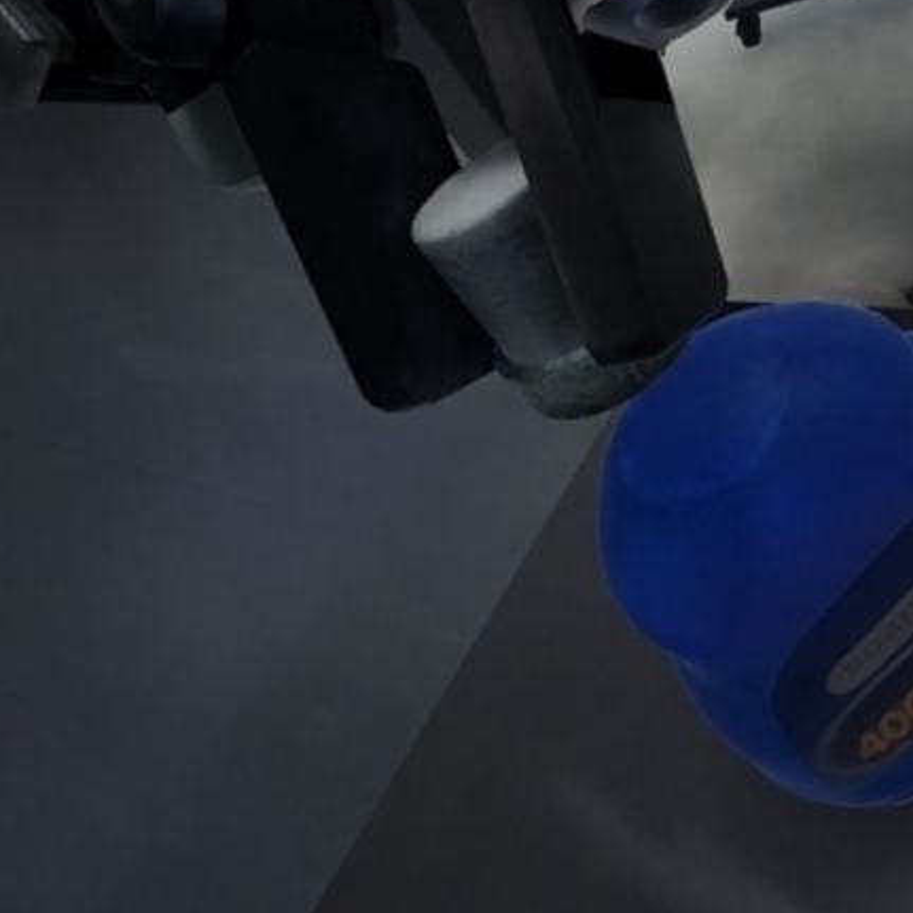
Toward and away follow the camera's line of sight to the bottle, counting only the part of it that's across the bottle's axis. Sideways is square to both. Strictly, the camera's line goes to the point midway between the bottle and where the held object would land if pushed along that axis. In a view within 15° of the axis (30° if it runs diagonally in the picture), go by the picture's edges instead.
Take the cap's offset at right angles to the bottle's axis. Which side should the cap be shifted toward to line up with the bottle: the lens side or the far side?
the lens side
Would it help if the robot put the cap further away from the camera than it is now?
No
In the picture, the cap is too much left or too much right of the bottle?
Too much left
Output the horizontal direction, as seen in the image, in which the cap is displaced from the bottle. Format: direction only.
left
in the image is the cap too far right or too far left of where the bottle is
too far left
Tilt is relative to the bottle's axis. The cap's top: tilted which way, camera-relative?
Away from the camera.
